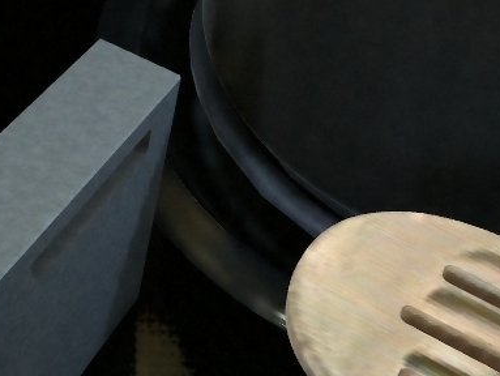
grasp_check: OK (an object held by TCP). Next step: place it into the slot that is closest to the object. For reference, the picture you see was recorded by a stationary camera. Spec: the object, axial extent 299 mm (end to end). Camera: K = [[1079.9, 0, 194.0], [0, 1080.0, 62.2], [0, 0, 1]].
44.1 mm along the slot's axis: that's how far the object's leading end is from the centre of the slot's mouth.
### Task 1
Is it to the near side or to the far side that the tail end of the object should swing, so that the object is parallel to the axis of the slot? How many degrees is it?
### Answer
1° to the far side
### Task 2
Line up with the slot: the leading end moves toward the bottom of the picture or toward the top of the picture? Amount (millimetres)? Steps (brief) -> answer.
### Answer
Leading end at (298, 264), slot at (93, 206)
Gap along the axis ≈ 44.1 mm
Pushed straight in, it lands at (101, 166)
Its miss has a component of 39.3 px toward the top of the picture
Scale that way ≈ 4.94 px/mm
Offset = 39.3 / 4.94 = 8.0 mm
=> 8.0 mm down
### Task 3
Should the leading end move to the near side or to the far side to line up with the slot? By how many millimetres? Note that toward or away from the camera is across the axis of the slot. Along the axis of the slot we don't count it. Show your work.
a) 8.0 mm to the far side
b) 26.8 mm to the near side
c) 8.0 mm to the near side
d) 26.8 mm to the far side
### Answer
Leading end at (298, 264), slot at (93, 206)
Gap along the axis ≈ 44.1 mm
Pushed straight in, it lands at (101, 166)
Its miss has a component of 11.7 px to the near side
Scale that way ≈ 1.46 px/mm
Offset = 11.7 / 1.46 = 8.0 mm
=> a
